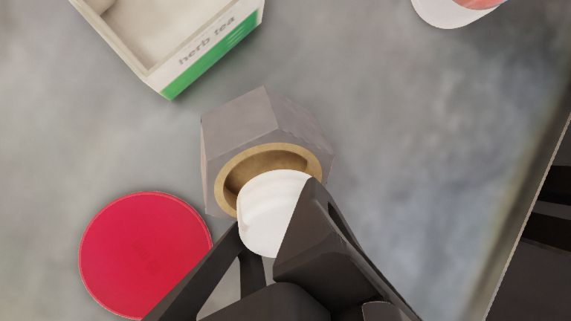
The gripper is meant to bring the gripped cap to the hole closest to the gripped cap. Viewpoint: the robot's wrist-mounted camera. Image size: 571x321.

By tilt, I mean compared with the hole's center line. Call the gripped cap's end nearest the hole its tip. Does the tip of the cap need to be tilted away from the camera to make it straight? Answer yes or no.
no
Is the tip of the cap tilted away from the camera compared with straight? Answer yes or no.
yes
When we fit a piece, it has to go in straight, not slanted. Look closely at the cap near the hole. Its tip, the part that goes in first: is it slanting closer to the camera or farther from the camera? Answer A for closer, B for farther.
B
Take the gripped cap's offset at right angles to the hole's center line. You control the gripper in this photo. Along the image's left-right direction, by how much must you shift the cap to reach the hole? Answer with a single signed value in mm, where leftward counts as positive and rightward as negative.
+3 mm
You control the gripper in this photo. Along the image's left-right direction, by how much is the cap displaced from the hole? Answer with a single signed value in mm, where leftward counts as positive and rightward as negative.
-3 mm
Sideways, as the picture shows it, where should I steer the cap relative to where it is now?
Further left
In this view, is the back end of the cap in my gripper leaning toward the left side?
Yes
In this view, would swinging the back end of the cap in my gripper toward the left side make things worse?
Yes
